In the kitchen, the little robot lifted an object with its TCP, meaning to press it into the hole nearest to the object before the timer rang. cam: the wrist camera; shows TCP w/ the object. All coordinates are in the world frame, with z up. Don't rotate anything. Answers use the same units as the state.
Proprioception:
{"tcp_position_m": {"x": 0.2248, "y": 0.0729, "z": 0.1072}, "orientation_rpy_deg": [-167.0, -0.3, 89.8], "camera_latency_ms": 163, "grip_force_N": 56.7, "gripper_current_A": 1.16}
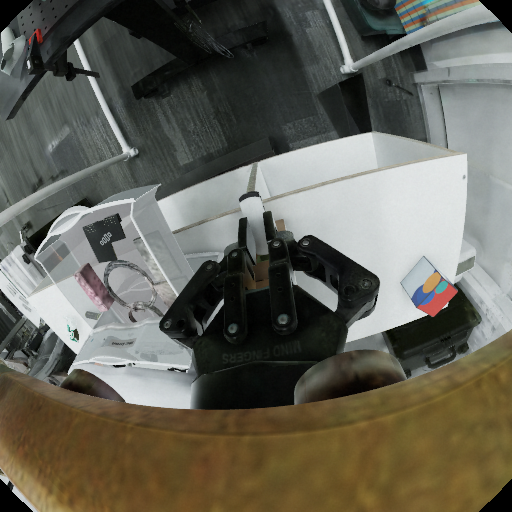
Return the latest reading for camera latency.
163 ms
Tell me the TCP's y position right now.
0.0729 m
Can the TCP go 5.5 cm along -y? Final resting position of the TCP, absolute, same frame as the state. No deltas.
{"x": 0.2248, "y": 0.0179, "z": 0.1072}
